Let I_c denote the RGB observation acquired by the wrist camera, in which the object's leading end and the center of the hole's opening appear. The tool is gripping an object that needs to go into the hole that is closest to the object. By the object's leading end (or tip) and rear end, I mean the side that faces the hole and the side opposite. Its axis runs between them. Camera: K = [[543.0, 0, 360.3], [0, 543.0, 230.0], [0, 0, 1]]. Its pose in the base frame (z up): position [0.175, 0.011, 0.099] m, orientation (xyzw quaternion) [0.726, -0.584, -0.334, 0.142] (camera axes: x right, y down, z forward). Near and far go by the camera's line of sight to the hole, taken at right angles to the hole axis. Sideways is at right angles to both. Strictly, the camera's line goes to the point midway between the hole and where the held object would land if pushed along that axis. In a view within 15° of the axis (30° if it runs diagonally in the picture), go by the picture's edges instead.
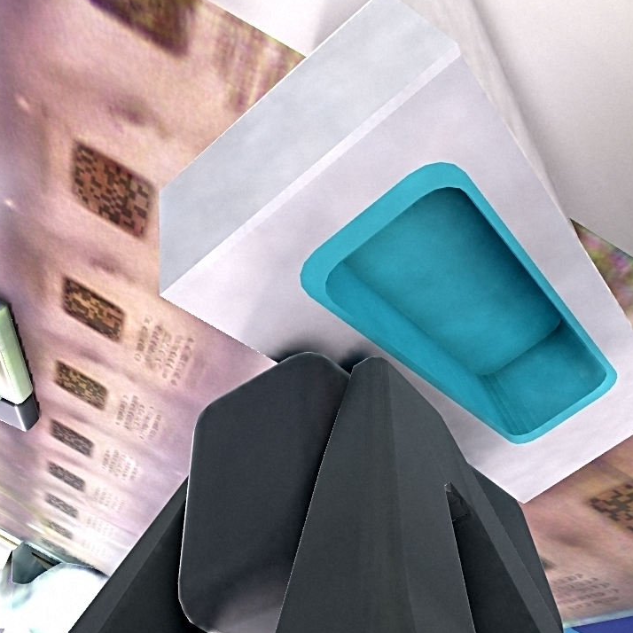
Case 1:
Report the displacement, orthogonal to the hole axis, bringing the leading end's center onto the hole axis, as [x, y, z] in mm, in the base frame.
[14.1, -12.8, -10.4]
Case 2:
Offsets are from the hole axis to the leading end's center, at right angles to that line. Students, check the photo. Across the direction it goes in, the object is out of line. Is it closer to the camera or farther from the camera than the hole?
Farther
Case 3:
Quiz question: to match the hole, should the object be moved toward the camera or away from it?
Toward it
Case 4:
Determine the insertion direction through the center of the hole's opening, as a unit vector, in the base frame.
[-0.09, 0.57, -0.82]
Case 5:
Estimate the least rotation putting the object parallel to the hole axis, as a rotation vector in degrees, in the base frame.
[8, 3, 1]
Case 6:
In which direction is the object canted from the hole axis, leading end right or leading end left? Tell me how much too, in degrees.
right, 9°
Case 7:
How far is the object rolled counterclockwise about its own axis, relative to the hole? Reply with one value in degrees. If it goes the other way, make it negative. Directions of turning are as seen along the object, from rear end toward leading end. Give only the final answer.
-2
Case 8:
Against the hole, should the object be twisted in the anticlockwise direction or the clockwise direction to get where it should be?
anticlockwise
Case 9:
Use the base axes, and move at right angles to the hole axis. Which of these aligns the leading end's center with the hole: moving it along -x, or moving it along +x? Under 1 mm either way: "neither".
+x
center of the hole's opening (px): x=494, y=341
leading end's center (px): x=383, y=454
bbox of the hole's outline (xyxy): [310, 172, 612, 440]
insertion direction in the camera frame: [-0.29, -0.58, 0.76]
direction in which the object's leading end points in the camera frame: [-0.14, -0.63, 0.76]
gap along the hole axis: 4.6 mm
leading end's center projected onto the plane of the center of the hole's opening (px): x=373, y=426
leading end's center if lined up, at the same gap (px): x=510, y=367
